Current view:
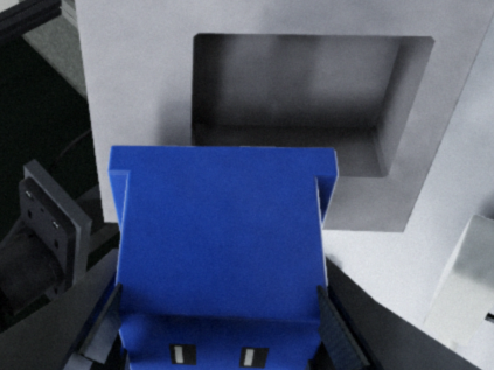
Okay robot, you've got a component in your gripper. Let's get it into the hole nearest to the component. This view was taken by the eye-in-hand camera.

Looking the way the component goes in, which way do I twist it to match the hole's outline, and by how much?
Clockwise, 2°

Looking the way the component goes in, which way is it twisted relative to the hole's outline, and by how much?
Counterclockwise, 2°

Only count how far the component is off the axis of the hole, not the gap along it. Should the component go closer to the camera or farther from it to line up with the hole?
Closer

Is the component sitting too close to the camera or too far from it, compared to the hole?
Too far

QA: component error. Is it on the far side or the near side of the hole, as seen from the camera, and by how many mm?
Far side, 15.8 mm

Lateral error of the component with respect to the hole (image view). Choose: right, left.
Left

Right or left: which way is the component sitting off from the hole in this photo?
left

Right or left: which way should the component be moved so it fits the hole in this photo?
right

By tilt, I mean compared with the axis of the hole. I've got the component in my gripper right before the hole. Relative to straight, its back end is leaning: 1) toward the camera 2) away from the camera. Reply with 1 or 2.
2

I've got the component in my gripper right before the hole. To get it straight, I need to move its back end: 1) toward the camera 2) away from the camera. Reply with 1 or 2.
1
